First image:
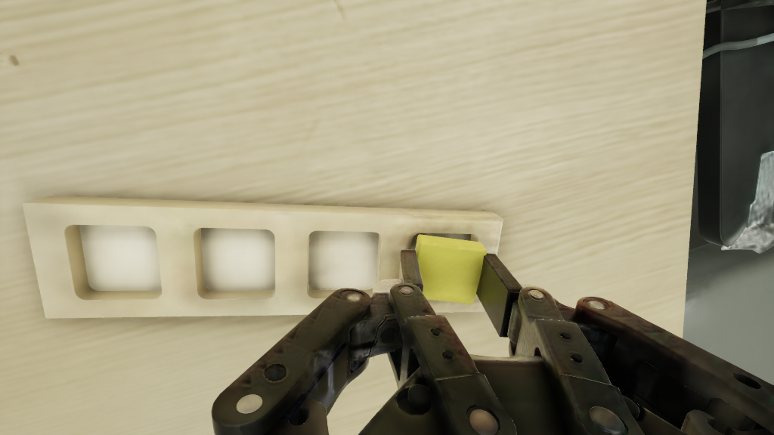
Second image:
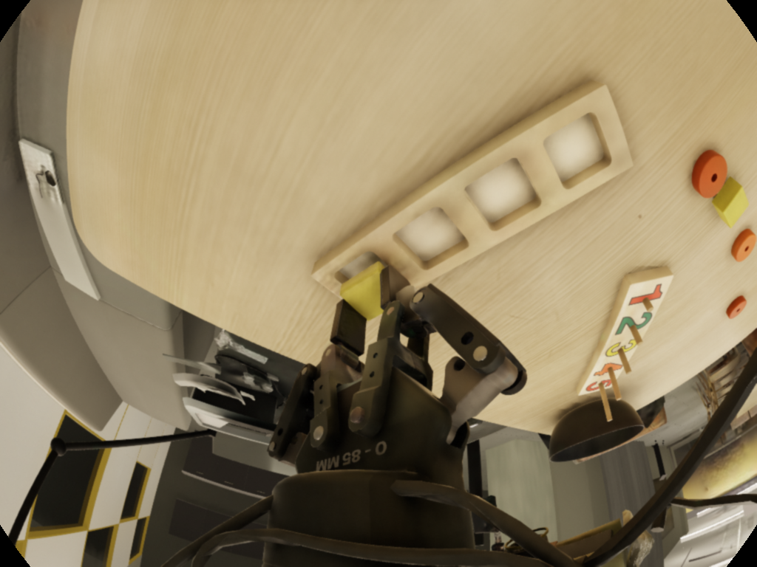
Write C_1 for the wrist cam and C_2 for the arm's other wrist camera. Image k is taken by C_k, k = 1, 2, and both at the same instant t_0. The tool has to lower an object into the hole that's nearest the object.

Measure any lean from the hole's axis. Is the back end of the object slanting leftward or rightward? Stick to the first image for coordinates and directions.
It slants leftward.
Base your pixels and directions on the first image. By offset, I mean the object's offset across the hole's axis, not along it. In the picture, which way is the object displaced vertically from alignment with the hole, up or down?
Up
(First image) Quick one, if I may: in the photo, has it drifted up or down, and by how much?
Up, 4 mm
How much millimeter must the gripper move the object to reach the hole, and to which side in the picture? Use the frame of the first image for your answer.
1 mm to the right
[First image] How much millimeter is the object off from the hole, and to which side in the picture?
1 mm to the left
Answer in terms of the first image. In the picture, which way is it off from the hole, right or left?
left
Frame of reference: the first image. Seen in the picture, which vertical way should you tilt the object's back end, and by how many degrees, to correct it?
Up, 3°
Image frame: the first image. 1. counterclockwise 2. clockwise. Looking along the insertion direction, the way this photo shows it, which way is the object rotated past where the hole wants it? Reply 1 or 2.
2
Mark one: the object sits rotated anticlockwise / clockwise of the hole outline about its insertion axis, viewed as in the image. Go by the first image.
clockwise
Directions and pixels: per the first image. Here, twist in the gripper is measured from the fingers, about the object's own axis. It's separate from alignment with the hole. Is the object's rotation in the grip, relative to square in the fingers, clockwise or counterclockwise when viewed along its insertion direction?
Clockwise
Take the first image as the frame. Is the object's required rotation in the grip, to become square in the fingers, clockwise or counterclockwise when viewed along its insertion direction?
Counterclockwise
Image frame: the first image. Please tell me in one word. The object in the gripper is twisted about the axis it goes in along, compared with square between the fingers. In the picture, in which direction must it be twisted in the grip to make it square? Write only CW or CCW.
CCW
